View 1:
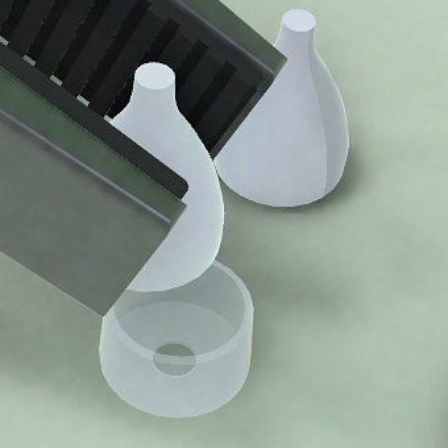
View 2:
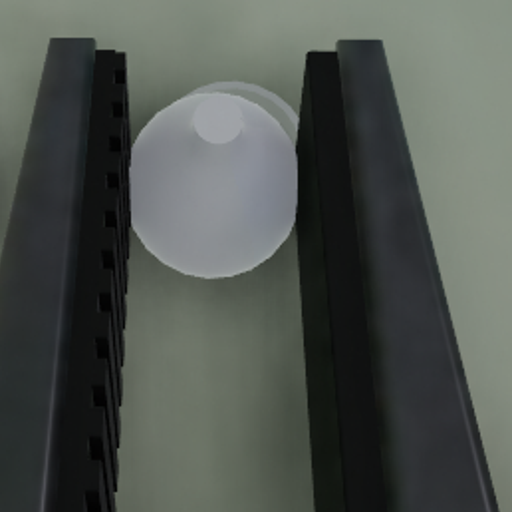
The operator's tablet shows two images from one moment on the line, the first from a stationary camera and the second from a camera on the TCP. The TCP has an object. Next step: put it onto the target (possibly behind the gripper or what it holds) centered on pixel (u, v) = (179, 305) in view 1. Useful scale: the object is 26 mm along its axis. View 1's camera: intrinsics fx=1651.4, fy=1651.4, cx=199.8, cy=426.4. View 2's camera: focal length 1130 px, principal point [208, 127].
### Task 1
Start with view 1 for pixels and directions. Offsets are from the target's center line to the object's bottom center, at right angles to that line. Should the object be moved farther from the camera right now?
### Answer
No
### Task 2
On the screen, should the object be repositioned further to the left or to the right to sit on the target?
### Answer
It should be repositioned further to the right.
